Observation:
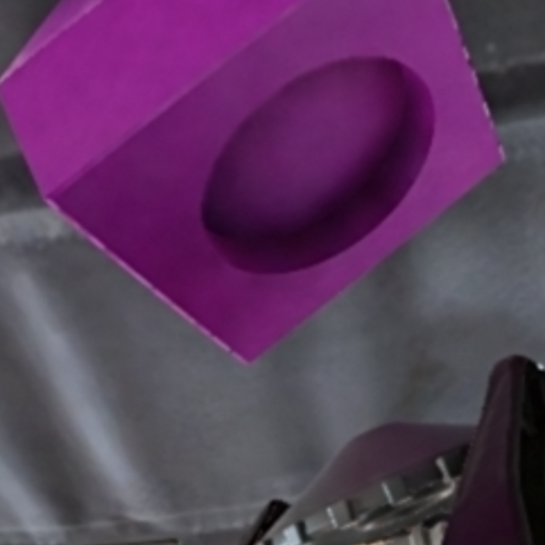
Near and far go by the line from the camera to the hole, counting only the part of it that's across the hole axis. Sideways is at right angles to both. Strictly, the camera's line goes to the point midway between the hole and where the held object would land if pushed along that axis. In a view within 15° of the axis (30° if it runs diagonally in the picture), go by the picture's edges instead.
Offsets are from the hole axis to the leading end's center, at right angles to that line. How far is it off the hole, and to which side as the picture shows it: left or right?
20.3 mm to the left

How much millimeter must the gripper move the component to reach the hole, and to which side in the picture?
20.3 mm to the right

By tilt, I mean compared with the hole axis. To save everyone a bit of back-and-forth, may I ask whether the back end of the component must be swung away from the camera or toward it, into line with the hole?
Toward

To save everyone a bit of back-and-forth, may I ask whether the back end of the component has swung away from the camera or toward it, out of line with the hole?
Away

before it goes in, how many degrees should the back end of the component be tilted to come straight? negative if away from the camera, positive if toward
+10°

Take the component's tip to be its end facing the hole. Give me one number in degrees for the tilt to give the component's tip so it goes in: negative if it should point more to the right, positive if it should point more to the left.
+13°

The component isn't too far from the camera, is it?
Yes, it is.

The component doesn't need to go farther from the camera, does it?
No, it doesn't.

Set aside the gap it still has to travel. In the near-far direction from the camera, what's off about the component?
It's too far from the camera.
